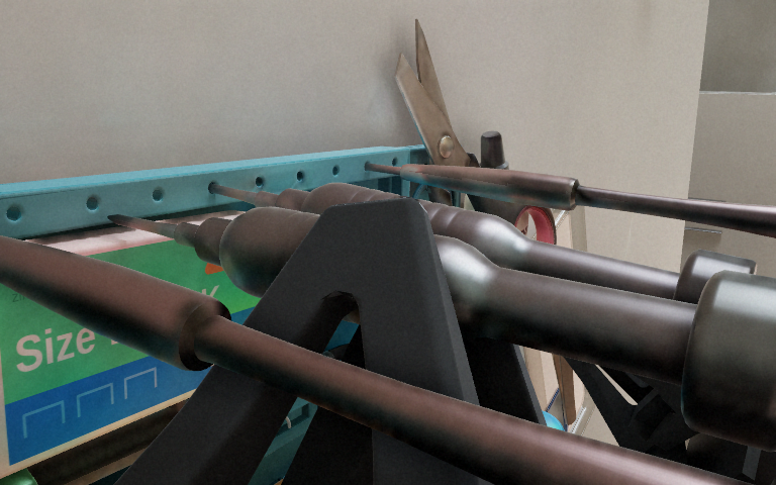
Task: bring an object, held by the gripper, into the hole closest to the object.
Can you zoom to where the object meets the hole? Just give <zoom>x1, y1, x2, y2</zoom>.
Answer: <zoom>60, 140, 230, 310</zoom>
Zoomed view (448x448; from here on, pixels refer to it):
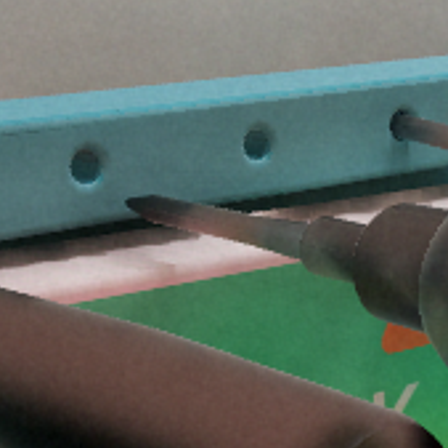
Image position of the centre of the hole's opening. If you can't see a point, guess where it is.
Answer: [88, 167]
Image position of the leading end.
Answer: [129, 202]
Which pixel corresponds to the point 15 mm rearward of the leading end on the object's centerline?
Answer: [265, 232]
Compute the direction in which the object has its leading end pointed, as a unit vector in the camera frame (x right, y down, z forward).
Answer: [-0.83, -0.16, 0.53]
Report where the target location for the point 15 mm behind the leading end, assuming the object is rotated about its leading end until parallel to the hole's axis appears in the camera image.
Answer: [266, 227]
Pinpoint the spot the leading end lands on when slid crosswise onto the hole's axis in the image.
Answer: [99, 169]
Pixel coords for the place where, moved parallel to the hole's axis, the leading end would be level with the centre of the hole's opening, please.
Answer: [118, 200]
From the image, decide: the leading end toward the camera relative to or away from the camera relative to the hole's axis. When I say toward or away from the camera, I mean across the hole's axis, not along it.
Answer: Away
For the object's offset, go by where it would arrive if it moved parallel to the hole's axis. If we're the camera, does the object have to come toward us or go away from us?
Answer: toward us
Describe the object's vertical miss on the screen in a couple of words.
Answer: Too far down
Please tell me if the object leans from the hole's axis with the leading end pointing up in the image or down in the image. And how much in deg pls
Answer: 1 degree up
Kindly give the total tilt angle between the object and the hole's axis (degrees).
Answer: 1
